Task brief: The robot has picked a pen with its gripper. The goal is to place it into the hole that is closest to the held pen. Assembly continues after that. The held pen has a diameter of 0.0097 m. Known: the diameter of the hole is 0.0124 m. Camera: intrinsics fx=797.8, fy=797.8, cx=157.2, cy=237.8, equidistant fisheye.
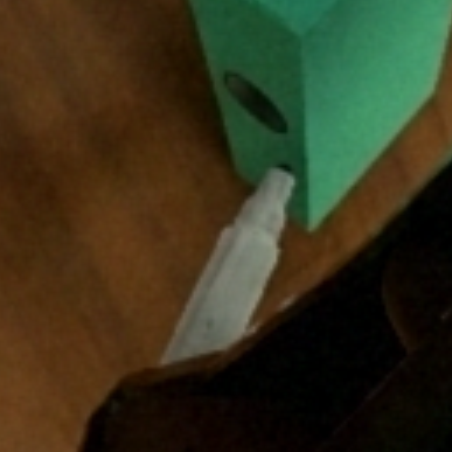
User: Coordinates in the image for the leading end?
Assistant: x=286, y=164

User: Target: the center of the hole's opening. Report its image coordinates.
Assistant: x=255, y=103

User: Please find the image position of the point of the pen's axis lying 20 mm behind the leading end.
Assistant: x=239, y=267

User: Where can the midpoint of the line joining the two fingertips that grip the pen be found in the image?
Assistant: x=189, y=381

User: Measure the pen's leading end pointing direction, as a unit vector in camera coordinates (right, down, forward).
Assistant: [0.43, -0.85, 0.29]

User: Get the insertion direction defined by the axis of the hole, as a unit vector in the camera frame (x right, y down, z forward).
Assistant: [0.68, -0.73, 0.09]

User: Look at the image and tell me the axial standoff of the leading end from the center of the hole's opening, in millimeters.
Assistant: 2.4

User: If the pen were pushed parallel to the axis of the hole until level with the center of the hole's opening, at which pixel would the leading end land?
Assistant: x=295, y=154

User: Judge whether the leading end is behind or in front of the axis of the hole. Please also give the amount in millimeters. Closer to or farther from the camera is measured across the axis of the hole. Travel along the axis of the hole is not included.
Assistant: 6.0 mm behind

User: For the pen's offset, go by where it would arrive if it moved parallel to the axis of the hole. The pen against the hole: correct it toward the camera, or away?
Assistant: toward the camera

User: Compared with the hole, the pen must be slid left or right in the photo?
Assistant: Left

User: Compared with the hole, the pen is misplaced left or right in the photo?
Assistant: Right

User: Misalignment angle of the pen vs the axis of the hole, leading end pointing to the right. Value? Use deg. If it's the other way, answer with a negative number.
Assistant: -16

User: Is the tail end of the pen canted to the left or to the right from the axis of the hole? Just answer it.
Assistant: Right

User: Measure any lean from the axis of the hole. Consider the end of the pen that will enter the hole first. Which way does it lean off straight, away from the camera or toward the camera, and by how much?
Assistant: Away from the camera, 12°

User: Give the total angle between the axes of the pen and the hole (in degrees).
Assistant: 20
